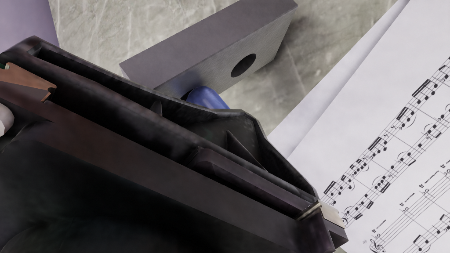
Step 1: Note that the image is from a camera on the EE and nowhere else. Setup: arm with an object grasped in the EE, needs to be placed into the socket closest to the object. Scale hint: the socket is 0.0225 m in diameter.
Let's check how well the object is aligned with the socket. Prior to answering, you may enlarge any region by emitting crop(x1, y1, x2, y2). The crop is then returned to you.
crop(170, 40, 270, 140)
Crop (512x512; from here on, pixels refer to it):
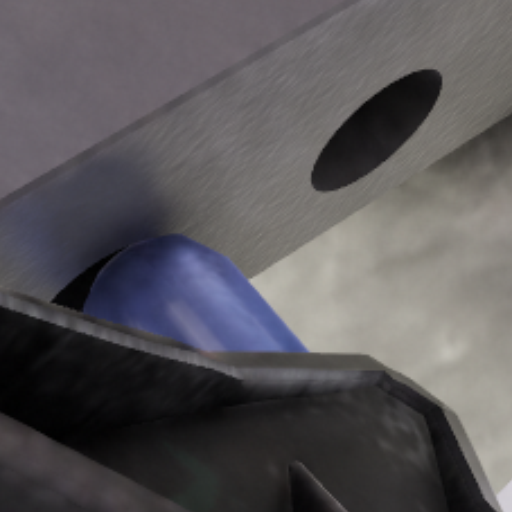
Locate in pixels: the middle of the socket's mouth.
[102, 302]
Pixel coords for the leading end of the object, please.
[126, 270]
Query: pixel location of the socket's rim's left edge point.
[31, 358]
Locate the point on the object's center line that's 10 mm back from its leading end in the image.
[175, 328]
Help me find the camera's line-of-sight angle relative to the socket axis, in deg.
68°
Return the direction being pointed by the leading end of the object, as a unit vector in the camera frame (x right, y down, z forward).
[-0.62, -0.74, 0.28]
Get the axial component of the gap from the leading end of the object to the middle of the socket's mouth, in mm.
1 mm
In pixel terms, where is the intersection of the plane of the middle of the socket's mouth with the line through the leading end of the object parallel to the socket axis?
[124, 266]
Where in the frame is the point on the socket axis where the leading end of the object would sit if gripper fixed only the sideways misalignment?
[104, 305]
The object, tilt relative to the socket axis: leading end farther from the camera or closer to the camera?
farther
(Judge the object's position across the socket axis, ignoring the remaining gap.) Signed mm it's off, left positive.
-5 mm
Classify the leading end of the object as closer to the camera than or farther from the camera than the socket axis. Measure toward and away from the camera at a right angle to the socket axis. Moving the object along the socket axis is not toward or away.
closer
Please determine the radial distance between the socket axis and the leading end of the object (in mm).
7 mm
